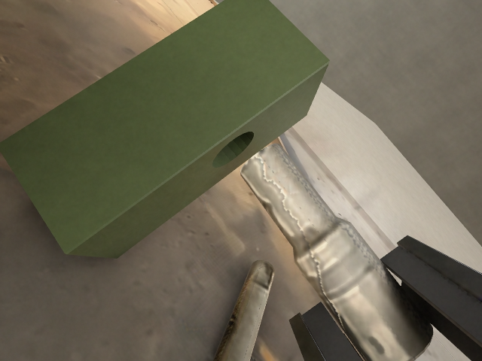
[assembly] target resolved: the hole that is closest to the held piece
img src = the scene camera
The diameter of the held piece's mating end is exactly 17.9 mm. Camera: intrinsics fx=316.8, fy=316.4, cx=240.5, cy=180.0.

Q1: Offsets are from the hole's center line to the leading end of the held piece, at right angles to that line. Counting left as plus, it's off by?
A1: -5 mm
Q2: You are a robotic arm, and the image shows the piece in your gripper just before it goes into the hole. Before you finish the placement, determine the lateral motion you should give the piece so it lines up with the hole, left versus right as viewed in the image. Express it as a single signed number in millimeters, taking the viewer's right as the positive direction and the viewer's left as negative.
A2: -5 mm
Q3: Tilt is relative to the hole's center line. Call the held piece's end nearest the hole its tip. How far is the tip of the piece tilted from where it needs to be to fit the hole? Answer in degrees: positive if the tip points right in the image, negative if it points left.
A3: +4°
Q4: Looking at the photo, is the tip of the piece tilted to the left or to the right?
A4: To the right.
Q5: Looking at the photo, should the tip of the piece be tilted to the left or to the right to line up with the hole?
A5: To the left.
